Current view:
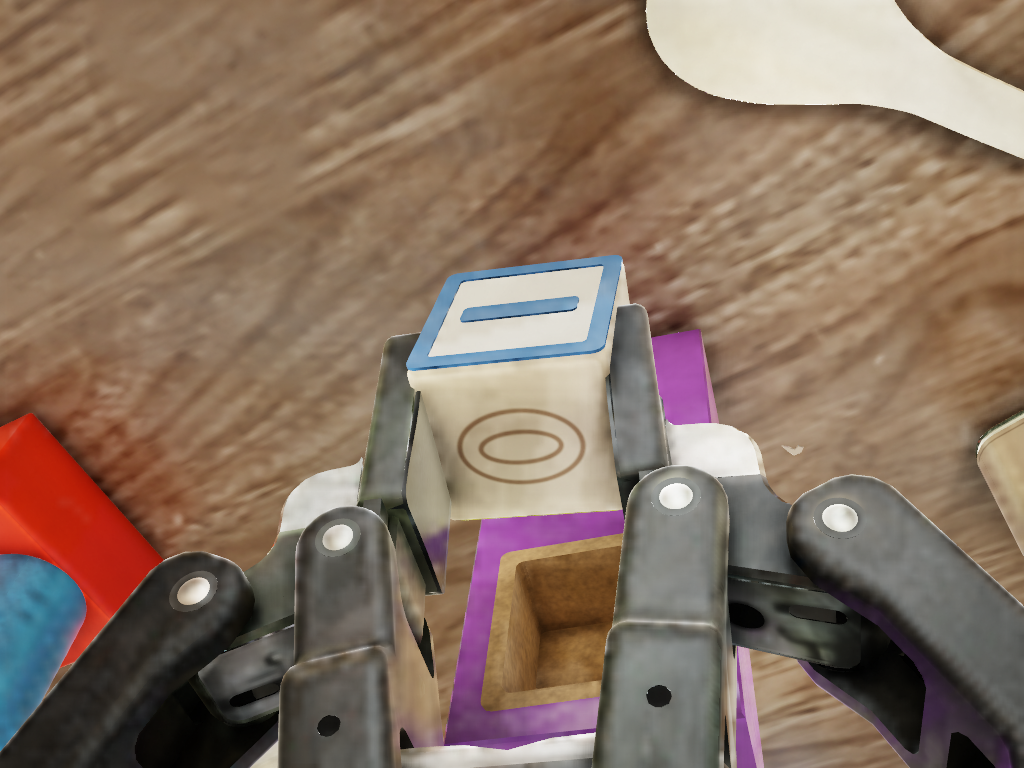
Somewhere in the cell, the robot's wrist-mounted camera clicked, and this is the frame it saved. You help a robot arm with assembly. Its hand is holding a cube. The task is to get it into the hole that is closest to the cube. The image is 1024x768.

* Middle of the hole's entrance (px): x=595, y=610
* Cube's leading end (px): x=551, y=463
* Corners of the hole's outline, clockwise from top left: x=516, y=559, x=680, y=536, x=689, y=671, x=500, y=693
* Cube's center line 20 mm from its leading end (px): x=528, y=363
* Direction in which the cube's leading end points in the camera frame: [0.20, 0.84, 0.51]
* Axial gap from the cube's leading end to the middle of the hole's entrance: 24.0 mm
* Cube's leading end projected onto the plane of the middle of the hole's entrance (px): x=583, y=568
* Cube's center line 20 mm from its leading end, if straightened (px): x=521, y=364
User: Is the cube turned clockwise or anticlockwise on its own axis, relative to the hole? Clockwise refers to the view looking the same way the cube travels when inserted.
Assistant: Clockwise
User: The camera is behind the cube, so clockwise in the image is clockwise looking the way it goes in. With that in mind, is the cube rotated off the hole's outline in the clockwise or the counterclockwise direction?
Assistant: It's rotated off in the clockwise direction.
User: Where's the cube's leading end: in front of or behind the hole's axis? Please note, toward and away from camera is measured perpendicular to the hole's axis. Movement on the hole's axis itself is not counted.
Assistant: Behind
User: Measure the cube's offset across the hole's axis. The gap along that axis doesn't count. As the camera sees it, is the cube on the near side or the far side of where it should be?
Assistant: the far side
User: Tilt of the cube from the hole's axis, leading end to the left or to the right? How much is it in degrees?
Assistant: 3 degrees left
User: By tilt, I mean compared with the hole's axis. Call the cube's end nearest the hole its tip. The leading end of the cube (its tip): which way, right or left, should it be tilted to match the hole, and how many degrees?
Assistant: Right, 3°
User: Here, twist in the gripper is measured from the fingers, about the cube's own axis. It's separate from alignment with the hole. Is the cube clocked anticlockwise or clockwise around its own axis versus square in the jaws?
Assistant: Clockwise
